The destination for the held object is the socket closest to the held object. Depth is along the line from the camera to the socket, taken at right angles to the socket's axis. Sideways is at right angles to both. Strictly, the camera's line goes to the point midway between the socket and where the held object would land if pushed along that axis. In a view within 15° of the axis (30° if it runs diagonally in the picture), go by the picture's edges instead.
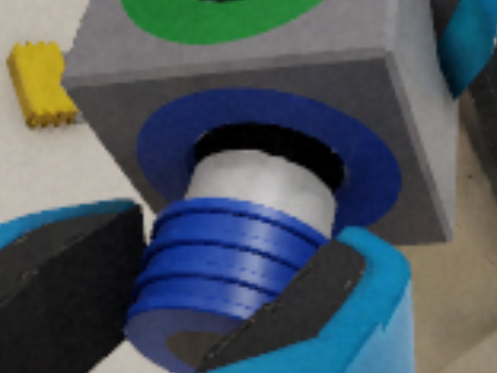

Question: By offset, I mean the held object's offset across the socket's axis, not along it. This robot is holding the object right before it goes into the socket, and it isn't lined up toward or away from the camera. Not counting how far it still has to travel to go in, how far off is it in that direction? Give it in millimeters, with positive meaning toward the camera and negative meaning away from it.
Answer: -3.9 mm

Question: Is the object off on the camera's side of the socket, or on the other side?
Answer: the other side

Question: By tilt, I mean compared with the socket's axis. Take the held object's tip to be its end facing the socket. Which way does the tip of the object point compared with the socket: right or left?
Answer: Right

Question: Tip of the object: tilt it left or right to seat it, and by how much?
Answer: Left by 5°

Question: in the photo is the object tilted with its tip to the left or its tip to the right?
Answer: right
